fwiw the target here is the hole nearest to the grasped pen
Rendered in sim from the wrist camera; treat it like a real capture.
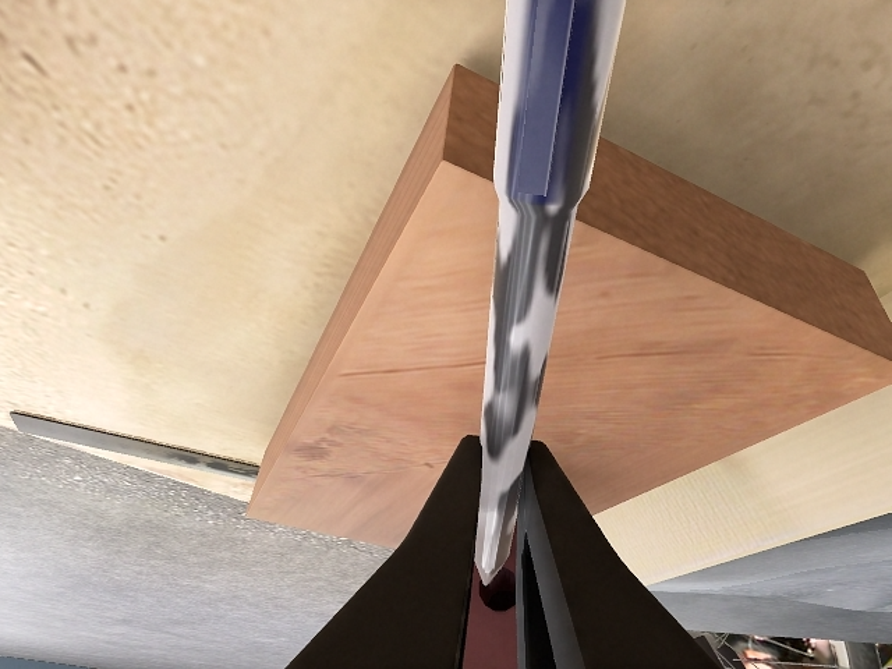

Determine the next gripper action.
Swing the grasped pen's tail end 9° left and 11° toward the bottom of the picture, pivoting on its leading end. Move the grasped pen 0.0022 m right and 0.0023 m toward the top of the picture. Then slide it straight in.
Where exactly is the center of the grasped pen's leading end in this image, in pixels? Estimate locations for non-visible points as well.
(485, 583)
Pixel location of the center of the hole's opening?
(499, 588)
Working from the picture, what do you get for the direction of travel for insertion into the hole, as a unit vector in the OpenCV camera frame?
[0.14, 0.61, 0.78]
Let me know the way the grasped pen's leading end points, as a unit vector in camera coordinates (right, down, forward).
[-0.01, 0.75, 0.66]
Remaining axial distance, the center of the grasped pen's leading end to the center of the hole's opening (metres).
Hard to tell when looking along the axis: about 0.0120 to 0.0280 m. A look from the side would settle it.
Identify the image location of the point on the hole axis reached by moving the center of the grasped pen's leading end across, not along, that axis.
(494, 572)
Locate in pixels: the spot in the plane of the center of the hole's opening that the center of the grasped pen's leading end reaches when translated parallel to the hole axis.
(491, 598)
